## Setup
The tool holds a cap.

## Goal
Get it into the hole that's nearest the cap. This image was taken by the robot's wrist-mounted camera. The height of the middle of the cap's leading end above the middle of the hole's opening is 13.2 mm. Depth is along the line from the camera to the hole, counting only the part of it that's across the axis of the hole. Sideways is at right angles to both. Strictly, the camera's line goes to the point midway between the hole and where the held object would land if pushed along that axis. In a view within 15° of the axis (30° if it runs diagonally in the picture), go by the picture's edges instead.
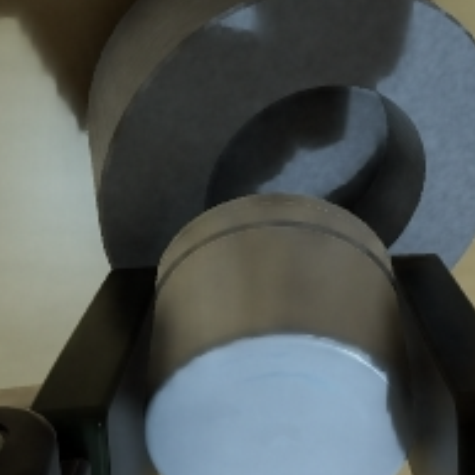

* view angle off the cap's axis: 40 degrees
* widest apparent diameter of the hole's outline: 234 px
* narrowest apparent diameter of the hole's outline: 188 px
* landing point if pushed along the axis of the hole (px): (250, 239)
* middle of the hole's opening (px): (319, 194)
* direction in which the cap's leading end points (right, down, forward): [-0.02, -0.43, 0.90]

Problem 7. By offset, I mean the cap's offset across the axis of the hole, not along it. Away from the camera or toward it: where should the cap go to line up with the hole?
Toward it
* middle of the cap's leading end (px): (275, 294)

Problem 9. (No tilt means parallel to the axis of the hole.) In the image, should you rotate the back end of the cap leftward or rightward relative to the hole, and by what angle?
Rightward, 14°

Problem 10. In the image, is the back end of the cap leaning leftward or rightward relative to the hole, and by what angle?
Leftward, 14°
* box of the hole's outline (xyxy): [204, 85, 425, 289]

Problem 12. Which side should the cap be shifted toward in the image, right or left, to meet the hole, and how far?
Right, 12.7 mm

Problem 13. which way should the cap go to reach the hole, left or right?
right
